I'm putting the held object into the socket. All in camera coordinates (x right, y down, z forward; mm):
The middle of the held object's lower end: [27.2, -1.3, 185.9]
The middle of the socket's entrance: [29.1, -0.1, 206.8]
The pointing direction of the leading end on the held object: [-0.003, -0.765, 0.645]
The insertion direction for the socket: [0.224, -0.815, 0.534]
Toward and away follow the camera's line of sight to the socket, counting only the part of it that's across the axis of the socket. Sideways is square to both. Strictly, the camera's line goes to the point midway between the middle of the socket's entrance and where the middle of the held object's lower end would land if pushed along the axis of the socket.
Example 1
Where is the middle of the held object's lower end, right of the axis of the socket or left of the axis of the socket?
right
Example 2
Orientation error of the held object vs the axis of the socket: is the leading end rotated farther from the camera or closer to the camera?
farther
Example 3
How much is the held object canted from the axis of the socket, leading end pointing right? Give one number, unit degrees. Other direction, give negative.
-13
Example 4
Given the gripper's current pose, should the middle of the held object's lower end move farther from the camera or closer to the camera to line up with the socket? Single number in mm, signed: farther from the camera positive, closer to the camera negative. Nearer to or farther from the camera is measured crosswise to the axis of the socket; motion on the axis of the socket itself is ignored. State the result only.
18.1
